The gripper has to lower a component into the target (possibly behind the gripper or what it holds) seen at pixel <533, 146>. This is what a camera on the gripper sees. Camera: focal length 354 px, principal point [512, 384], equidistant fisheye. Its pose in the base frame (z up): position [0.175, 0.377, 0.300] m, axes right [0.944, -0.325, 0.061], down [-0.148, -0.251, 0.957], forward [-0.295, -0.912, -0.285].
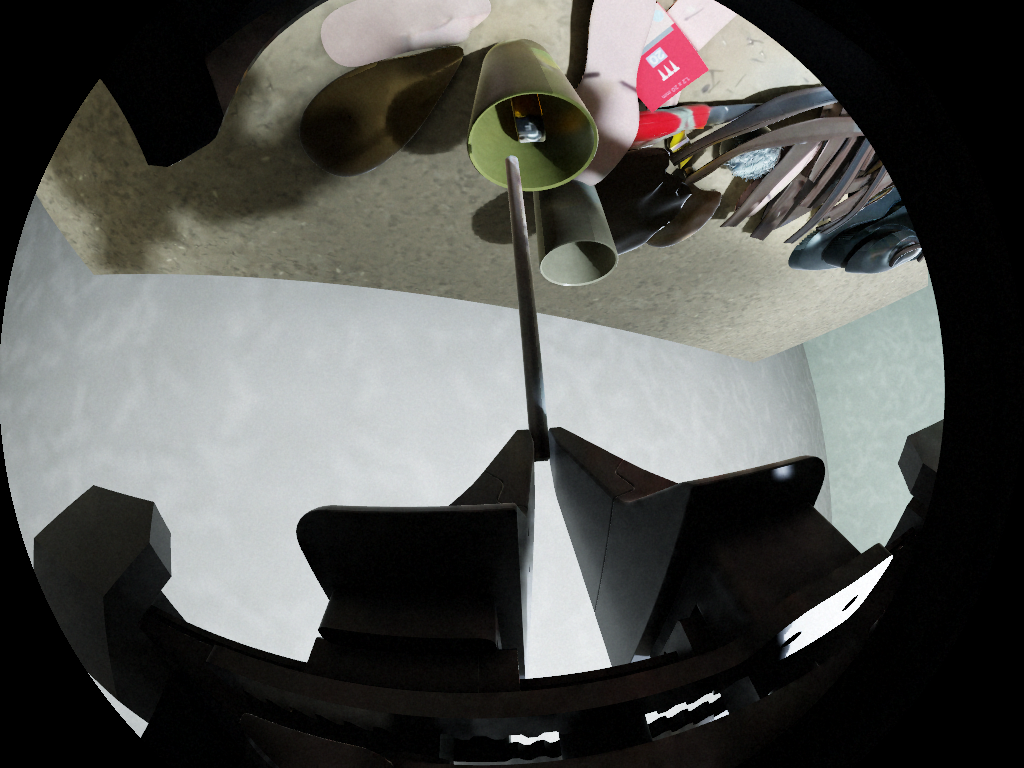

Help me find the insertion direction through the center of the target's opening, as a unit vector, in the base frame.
[0.00, 0.00, -1.00]

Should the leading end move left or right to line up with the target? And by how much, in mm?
12.3 mm right

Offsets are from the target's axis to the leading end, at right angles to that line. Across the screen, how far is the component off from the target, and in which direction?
12.3 mm to the left

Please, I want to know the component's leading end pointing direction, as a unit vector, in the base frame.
[0.00, 0.02, -1.00]

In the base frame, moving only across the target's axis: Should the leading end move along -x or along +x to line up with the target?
+x

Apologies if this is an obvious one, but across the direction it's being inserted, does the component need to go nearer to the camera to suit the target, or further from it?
further

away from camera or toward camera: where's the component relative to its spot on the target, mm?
toward camera, 13.9 mm

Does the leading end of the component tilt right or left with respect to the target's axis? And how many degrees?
0.3° left
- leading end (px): [511, 159]
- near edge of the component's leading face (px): [510, 154]
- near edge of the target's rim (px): [526, 93]
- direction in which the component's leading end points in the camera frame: [-0.07, -0.96, 0.27]
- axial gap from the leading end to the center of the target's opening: 28.6 mm
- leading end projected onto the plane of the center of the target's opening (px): [508, 129]
